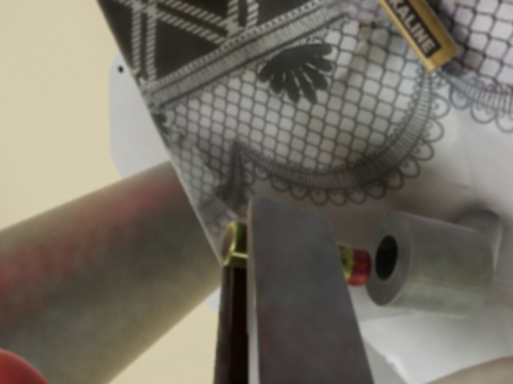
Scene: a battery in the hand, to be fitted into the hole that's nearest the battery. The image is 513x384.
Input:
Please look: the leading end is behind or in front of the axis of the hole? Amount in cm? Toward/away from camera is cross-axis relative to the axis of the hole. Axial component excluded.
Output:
0.06 cm behind
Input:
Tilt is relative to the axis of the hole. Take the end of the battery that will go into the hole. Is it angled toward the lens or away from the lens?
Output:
Away from the lens
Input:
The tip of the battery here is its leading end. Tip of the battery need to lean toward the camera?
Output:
Yes
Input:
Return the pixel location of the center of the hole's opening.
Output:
(385, 257)
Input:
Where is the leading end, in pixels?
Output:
(365, 269)
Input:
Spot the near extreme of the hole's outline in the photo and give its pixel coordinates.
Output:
(397, 259)
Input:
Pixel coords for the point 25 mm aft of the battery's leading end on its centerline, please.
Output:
(302, 256)
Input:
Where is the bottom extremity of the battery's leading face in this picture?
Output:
(362, 286)
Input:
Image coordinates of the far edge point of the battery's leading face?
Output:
(357, 267)
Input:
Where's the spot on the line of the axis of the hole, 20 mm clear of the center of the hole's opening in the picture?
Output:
(335, 247)
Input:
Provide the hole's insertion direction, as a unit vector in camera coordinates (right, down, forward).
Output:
[0.90, 0.22, 0.38]
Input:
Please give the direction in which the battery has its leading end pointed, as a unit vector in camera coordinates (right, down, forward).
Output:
[0.86, 0.24, 0.46]
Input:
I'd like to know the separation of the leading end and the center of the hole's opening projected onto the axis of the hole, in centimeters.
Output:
0.68
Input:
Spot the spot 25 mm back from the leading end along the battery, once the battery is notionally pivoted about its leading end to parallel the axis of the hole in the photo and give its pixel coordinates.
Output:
(299, 257)
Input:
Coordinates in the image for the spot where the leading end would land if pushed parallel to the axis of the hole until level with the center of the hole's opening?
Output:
(382, 272)
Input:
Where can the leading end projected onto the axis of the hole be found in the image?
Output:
(369, 254)
